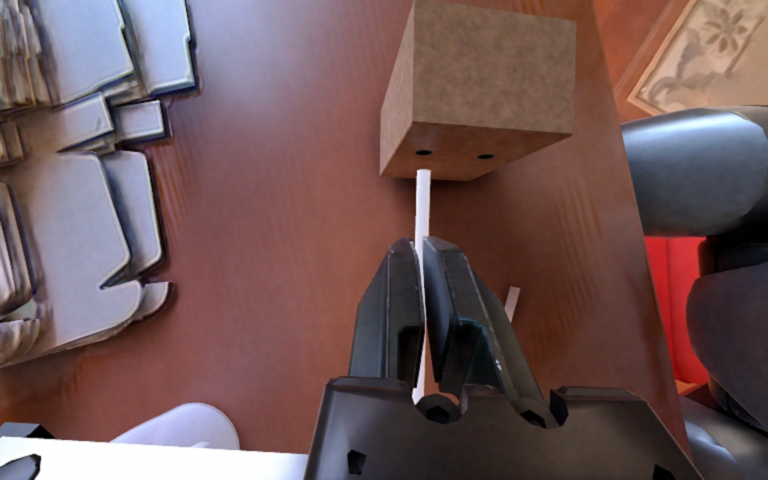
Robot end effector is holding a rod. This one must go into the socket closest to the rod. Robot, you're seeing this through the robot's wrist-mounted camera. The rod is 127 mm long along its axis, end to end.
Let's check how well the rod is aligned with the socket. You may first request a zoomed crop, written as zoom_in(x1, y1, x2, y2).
zoom_in(360, 130, 480, 250)
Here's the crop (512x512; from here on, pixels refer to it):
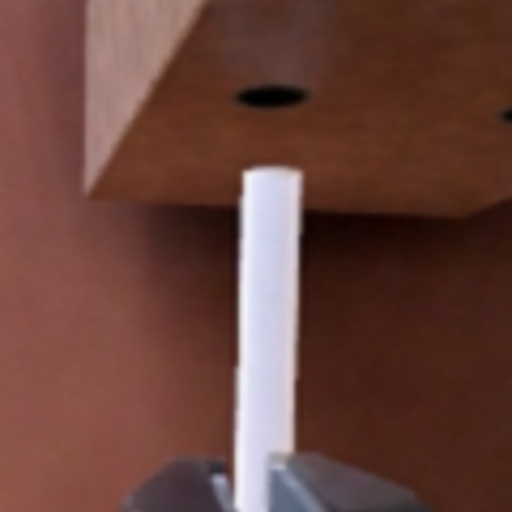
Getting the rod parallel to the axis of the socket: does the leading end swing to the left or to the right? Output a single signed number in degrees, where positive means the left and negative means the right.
0
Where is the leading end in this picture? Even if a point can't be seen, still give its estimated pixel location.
(272, 173)
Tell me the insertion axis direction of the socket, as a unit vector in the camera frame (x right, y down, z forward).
[0.02, -1.00, -0.02]
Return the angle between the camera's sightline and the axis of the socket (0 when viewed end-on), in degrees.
73
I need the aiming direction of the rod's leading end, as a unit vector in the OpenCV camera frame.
[0.01, -1.00, -0.09]
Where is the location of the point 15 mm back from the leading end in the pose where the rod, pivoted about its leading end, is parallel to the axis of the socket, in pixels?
(269, 338)
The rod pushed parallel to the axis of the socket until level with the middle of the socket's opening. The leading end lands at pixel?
(273, 98)
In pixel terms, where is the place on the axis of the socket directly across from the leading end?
(270, 172)
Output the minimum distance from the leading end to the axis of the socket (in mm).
0.3
